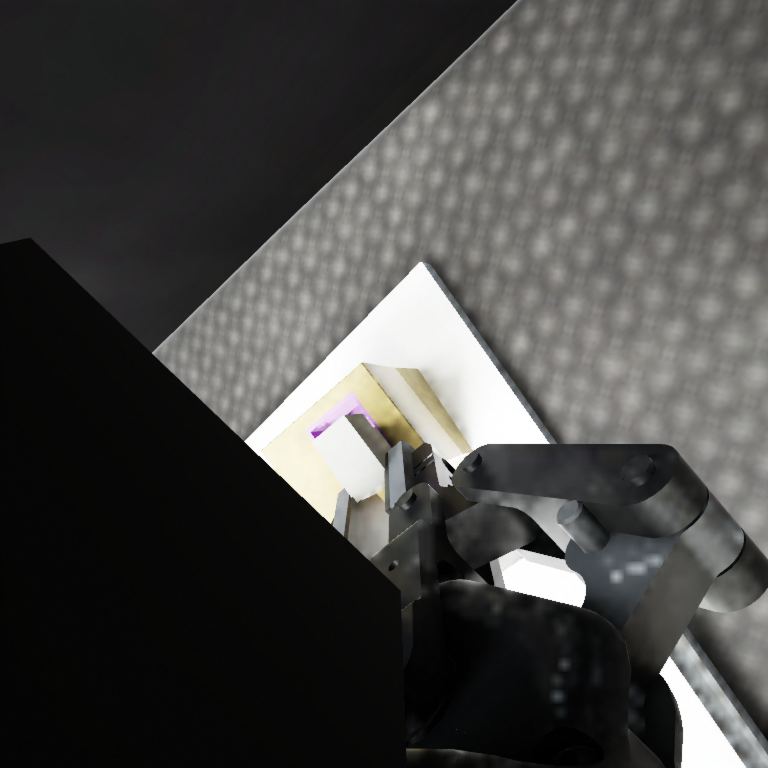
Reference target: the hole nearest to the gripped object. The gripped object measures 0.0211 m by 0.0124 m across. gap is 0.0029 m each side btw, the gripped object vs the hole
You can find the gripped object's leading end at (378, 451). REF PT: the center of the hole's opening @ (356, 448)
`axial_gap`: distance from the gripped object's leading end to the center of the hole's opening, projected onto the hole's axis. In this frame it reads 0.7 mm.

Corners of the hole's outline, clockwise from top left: (310, 432), (352, 396), (404, 464), (360, 500)
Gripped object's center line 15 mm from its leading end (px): (362, 455)
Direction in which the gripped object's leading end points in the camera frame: [0.29, 0.01, 0.96]
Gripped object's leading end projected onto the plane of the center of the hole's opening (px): (378, 451)
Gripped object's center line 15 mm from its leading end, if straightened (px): (362, 454)
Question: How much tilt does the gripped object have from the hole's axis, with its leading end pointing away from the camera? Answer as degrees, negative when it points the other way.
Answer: 0
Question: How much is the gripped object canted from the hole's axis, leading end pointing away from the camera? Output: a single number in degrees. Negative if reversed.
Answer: 0
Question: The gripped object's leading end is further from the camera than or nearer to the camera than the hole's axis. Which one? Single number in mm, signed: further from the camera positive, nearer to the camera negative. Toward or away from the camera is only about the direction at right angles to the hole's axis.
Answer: -7.1
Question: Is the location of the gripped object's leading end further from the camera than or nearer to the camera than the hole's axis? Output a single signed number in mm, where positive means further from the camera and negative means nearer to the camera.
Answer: -7.1
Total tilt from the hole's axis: 1 degree
